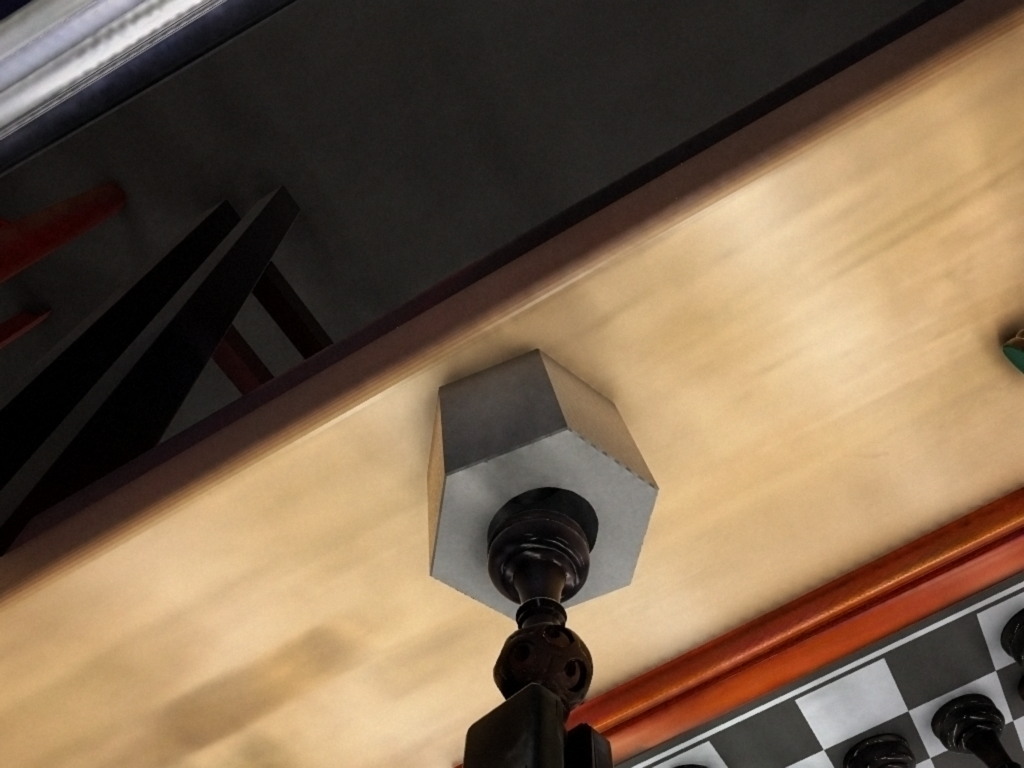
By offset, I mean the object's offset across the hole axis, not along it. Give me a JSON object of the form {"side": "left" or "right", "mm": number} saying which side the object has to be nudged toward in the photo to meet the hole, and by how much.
{"side": "right", "mm": 2.5}
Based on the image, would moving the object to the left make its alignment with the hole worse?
Yes
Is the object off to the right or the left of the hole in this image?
The left
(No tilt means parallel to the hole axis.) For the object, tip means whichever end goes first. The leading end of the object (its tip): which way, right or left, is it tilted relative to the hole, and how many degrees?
Right, 7.2°
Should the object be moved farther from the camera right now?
No
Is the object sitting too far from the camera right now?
Yes
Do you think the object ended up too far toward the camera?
No
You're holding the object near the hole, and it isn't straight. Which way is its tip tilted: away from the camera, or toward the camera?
away
